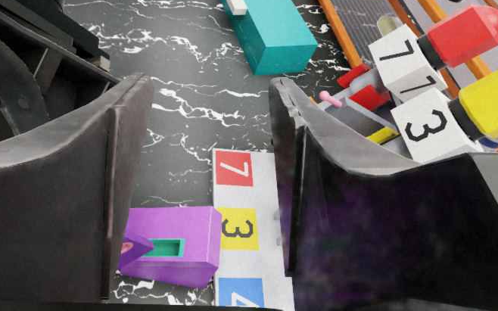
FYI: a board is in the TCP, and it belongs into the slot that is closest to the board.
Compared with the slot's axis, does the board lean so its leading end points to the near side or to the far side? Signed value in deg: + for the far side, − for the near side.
0
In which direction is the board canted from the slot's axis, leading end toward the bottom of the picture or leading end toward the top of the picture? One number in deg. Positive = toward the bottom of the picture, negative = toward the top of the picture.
0
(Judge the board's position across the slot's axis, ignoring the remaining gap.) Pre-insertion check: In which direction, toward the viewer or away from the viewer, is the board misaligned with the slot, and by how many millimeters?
Toward the viewer, 4.5 mm
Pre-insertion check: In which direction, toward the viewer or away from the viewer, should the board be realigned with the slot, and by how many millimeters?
Away from the viewer, 4.5 mm
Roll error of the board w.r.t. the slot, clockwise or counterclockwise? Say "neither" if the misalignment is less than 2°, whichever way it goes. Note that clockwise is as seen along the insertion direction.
counterclockwise
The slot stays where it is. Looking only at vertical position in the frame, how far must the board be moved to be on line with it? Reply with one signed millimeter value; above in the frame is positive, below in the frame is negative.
+14.3 mm
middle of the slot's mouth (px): (148, 247)
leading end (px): (124, 261)
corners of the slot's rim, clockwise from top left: (120, 240), (180, 239), (178, 256), (117, 255)
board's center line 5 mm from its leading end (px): (120, 260)
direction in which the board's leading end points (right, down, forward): [0.26, 0.54, 0.80]
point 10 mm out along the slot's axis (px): (143, 245)
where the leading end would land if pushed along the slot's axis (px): (146, 268)
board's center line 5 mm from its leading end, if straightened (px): (120, 260)
